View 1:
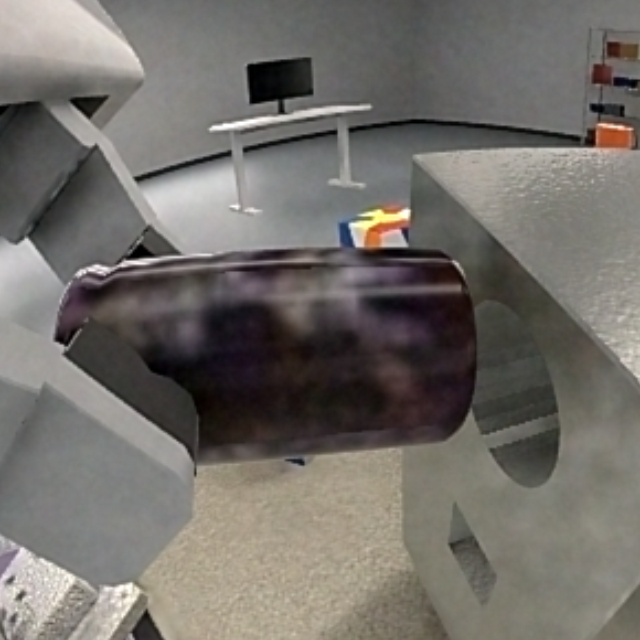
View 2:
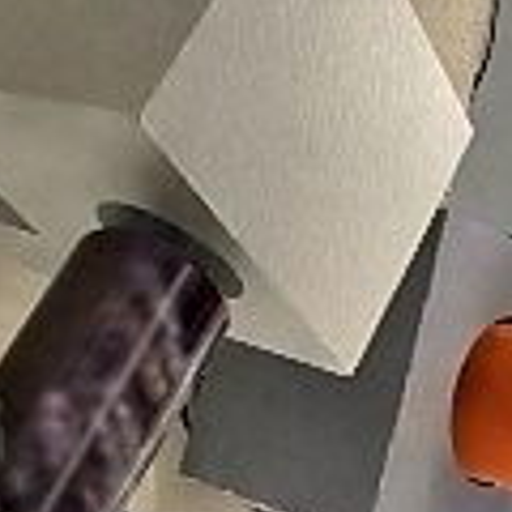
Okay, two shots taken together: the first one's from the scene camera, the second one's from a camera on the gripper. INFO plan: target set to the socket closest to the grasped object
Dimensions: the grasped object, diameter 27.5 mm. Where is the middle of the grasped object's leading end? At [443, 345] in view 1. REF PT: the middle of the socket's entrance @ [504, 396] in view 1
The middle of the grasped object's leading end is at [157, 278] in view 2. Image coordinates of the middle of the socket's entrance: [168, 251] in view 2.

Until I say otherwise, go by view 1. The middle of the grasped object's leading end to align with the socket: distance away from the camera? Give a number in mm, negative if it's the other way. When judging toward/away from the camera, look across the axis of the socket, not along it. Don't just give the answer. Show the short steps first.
View 1: leading end at [443, 345], socket at [504, 396]
View 2: leading end at [157, 278], socket at [168, 251]
Let g be the gap along the axis, d the offset away from view 1's camera, and s the offset downward in view 1
s ≈ -9.4 mm
In view 1 it looks 6.3 mm out along the axis: 0.9 g + 0.43 d + 0.03 s = 6.3
In view 2 it looks 0.6 mm across the axis (right is positive): -1.0 d + 0.01 s = 0.6
Solving: g = 7.6 mm, d = -0.7 mm
Final answer: 0.7
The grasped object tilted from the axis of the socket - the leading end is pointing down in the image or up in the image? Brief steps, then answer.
Leading end at [443, 345]
30 mm back along its center line: [227, 358]
If it were straight, that would be at [234, 400]
The difference has a component of 42.5 px up in the image
At about 7.63 px/mm, that's 42.5 / 7.63 = 5.6 mm
Its tail end leans asin(5.6 / 30) = 11° that way, so its leading end points down in the image
Final answer: down
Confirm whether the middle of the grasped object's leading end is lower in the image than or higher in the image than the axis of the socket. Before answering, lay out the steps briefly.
Leading end at [443, 345], socket at [504, 396]
Gap along the axis ≈ 7.6 mm
Pushed straight in, it lands at [491, 334]
Its miss has a component of 63.1 px up in the image
Scale that way ≈ 6.73 px/mm
Offset = 63.1 / 6.73 = 9.4 mm
Final answer: higher
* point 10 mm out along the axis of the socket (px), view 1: [443, 413]
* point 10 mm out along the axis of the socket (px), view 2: [139, 300]
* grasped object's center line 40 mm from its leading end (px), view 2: [27, 487]
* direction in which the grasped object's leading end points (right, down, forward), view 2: [0.50, -0.76, 0.42]
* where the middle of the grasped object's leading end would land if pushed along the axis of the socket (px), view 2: [180, 239]
